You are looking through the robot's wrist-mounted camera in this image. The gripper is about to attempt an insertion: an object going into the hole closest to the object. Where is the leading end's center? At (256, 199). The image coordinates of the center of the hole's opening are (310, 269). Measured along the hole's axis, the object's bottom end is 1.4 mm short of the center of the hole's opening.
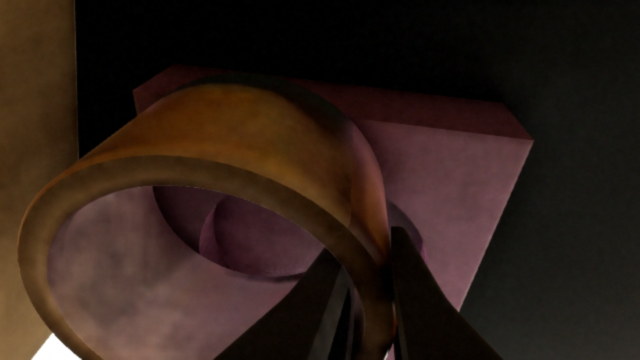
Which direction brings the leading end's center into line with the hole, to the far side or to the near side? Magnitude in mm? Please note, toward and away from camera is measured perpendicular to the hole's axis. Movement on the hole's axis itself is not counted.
Far side, 26.6 mm
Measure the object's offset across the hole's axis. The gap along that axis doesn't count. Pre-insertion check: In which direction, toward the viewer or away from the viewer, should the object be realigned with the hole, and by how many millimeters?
Away from the viewer, 26.6 mm
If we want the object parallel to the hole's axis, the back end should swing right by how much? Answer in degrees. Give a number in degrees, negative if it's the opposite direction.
-1
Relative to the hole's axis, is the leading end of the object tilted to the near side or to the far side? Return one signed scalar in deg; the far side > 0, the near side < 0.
1
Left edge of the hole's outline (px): (199, 240)
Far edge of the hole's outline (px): (287, 336)
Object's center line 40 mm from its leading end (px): (217, 292)
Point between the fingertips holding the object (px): (372, 243)
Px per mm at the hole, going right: 2.7
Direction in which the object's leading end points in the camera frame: [0.09, -0.52, 0.85]
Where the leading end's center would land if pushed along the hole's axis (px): (257, 196)
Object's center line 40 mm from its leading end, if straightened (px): (215, 294)
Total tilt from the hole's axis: 1°
